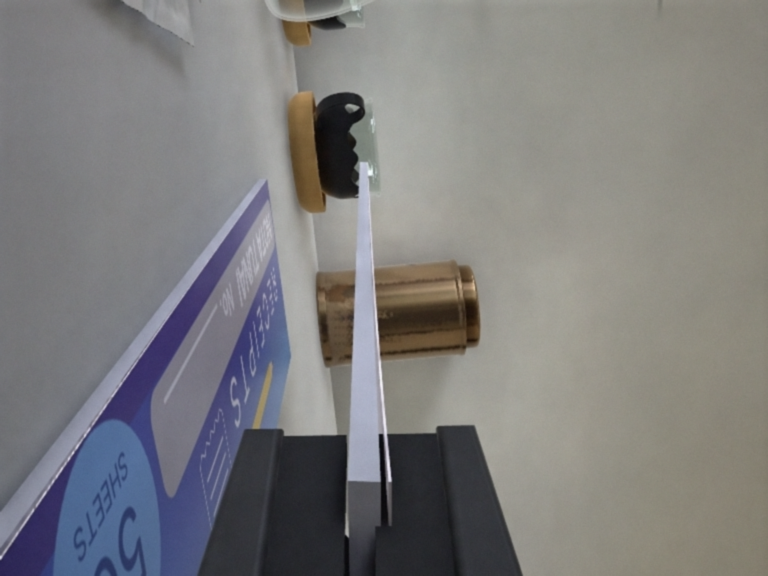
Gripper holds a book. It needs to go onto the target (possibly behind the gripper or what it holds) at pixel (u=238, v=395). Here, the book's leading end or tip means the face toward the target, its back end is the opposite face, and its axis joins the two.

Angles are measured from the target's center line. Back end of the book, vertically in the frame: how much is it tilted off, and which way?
5°, down
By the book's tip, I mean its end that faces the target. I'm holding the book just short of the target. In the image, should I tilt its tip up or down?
Down
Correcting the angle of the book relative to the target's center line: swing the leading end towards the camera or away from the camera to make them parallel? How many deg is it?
1 degree away
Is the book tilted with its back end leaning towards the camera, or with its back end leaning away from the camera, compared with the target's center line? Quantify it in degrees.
1 degree away
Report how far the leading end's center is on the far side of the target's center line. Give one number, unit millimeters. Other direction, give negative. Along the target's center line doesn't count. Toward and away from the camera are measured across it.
-5.8
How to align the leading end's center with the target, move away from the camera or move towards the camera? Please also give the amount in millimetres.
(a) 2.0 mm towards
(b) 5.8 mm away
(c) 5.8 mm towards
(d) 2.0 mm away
b
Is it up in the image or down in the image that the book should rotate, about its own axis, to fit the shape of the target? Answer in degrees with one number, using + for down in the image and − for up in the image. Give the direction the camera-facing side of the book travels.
1
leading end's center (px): (359, 365)
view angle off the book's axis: 89 degrees
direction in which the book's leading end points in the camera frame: [-1.00, 0.01, -0.03]
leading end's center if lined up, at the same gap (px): (361, 383)
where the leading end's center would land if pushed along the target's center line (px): (233, 377)
